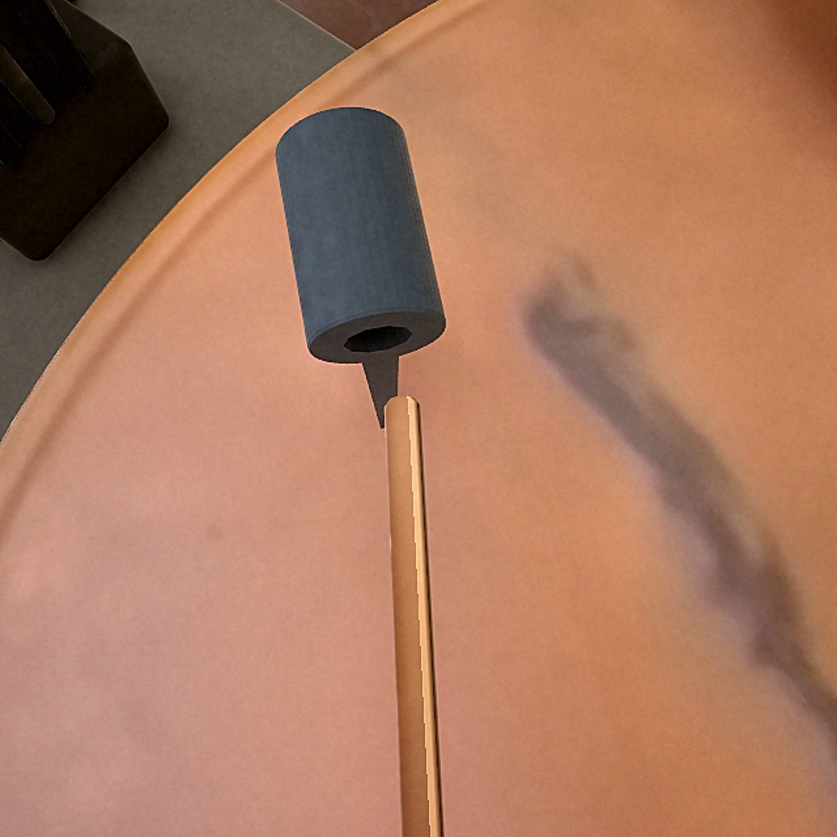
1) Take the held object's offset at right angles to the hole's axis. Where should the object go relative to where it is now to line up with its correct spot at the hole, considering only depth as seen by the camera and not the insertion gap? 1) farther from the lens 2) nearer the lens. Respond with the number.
2

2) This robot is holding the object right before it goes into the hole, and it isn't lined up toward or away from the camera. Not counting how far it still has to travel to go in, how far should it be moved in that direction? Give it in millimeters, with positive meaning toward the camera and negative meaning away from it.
+6.9 mm

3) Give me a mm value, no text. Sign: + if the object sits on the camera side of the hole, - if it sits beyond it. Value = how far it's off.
-6.9

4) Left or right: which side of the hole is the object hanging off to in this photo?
right

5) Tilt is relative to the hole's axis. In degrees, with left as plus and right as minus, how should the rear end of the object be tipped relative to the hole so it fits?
-8°

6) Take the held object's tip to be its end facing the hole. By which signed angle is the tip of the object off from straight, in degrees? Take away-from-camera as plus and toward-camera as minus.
+7°

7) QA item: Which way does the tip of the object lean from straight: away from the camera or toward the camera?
The tip leans 7° away from the camera.
